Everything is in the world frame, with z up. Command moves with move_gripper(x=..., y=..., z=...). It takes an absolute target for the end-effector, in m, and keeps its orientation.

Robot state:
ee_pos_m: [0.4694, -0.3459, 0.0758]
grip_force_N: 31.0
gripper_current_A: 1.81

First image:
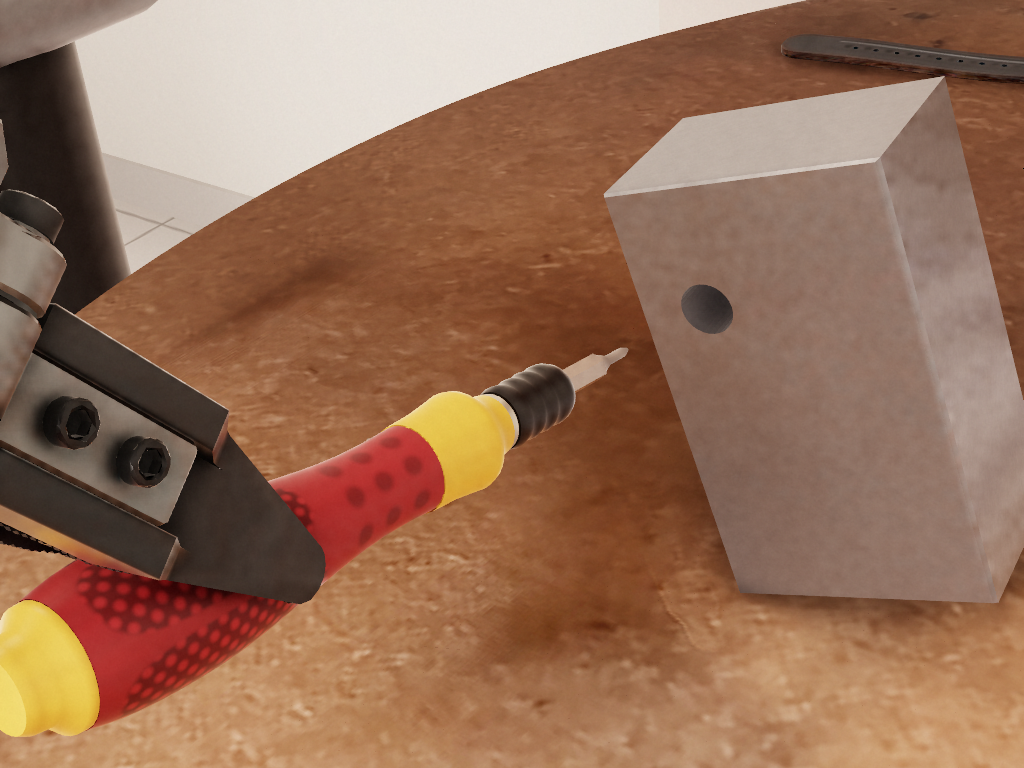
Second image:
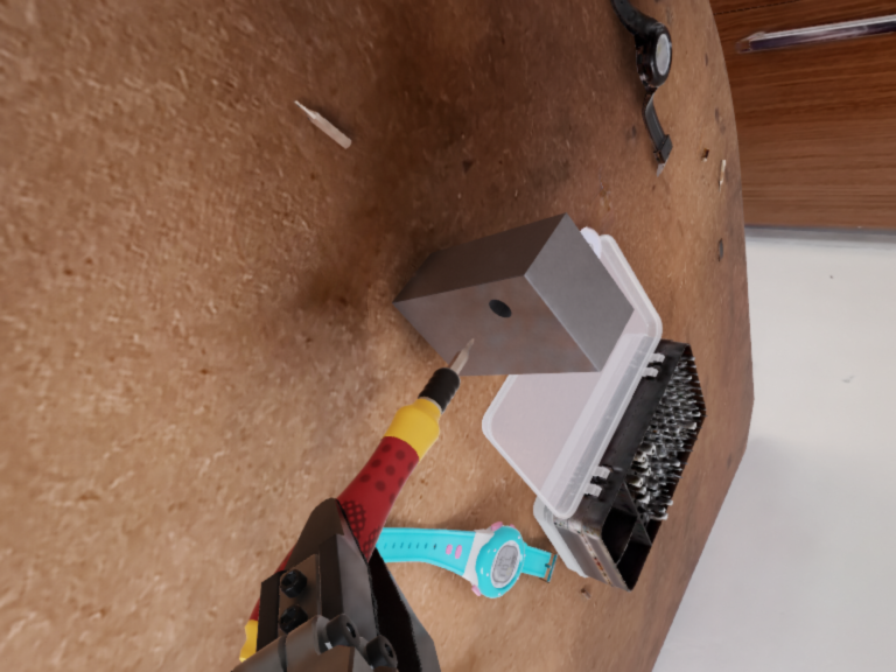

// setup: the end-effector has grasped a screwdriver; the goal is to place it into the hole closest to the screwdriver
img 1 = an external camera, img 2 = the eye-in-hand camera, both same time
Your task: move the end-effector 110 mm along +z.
move_gripper(x=0.4694, y=-0.3459, z=0.1858)
